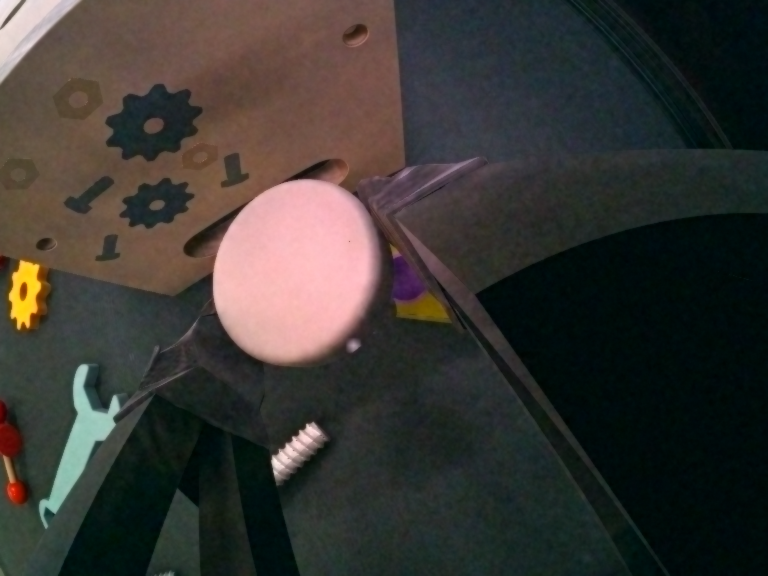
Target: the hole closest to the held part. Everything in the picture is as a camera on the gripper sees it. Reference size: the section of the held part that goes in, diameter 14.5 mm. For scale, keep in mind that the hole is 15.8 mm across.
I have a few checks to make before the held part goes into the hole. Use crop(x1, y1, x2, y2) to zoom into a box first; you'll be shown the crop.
crop(270, 200, 460, 390)
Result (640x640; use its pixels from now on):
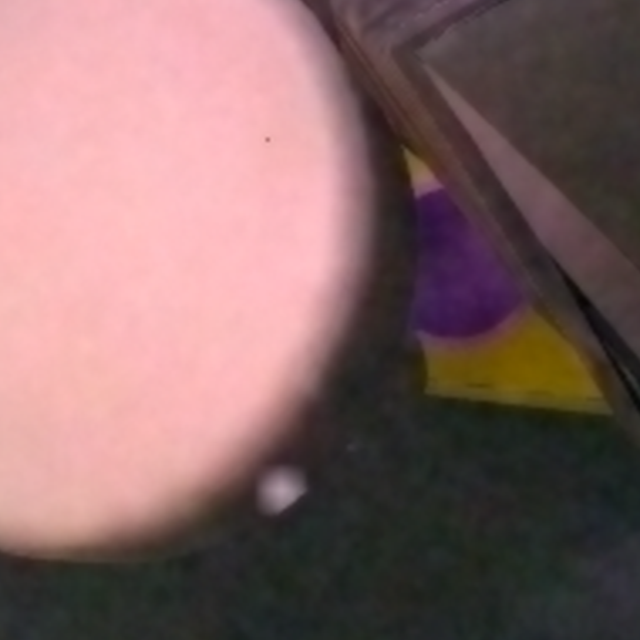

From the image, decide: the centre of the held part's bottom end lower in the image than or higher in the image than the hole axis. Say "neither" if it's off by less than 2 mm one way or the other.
Lower

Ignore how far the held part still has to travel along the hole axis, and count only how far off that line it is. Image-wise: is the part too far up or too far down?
Too far down

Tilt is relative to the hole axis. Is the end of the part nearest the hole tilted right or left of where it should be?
right

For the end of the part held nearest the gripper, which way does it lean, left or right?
left

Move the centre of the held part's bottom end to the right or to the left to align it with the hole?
Right

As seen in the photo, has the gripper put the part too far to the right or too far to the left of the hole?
It has put it too far to the left.

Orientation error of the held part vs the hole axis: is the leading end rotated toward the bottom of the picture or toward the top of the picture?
Down

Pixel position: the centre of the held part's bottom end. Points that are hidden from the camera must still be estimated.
(356, 376)

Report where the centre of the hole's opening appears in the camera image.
(454, 262)

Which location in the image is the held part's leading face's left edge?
(285, 378)

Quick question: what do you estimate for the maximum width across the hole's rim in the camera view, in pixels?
153

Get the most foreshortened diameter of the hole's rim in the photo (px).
150

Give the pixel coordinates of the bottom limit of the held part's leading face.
(354, 450)

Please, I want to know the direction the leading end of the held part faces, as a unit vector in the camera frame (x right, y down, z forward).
[0.26, 0.20, 0.94]

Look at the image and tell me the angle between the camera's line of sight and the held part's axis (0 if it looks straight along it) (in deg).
18.3

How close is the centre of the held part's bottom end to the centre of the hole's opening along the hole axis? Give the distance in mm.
Unclear when looking along the axis: probably 8 to 22 mm. A look from the side would help.

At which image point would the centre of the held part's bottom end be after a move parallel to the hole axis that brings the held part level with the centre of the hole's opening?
(368, 385)
